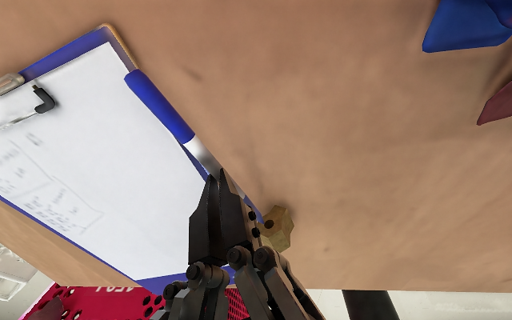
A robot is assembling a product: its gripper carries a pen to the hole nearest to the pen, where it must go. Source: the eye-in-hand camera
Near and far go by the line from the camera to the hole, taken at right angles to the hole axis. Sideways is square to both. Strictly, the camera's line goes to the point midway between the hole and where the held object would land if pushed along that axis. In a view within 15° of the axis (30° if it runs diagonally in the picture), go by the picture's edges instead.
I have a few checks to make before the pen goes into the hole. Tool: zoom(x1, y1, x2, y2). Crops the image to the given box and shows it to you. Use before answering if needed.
zoom(220, 170, 320, 270)
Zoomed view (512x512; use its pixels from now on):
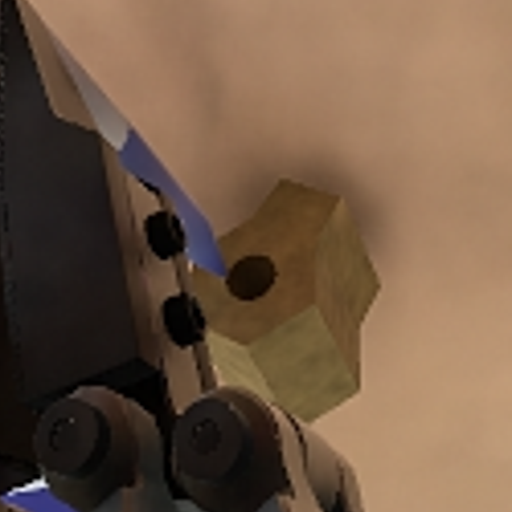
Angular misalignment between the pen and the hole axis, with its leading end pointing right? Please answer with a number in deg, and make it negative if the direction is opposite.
7
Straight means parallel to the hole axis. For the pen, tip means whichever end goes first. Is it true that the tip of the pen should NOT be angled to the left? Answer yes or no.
no
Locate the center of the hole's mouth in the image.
[251, 277]
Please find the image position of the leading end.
[224, 274]
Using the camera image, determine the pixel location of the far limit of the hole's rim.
[240, 258]
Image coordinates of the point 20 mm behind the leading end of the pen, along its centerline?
[177, 221]
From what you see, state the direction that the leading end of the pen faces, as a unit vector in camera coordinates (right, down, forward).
[0.44, 0.66, 0.61]
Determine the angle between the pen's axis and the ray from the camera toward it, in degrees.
37 degrees
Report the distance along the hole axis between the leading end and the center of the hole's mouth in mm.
5.7 mm
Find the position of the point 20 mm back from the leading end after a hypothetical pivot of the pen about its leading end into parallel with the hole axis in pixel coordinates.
[186, 209]
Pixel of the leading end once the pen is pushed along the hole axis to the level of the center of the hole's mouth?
[234, 291]
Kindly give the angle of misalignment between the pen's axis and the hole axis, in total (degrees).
8 degrees
